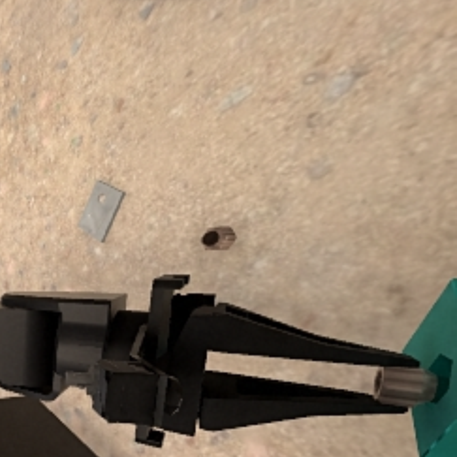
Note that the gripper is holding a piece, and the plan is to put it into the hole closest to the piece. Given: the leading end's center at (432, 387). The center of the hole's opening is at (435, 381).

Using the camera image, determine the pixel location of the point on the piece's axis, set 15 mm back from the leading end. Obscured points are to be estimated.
(379, 381)
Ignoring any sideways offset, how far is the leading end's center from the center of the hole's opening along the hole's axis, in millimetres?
1 mm
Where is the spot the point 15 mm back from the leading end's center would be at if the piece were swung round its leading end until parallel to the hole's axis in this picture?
(381, 379)
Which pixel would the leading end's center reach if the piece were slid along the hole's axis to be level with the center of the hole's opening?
(435, 388)
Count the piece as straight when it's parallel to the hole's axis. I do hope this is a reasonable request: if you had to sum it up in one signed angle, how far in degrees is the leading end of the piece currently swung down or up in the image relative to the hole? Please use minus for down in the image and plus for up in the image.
+4°
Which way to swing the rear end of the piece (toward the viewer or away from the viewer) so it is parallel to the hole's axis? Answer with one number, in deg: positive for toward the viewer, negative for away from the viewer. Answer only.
5
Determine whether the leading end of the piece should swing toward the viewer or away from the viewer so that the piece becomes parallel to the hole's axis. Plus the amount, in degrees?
Away, 5°
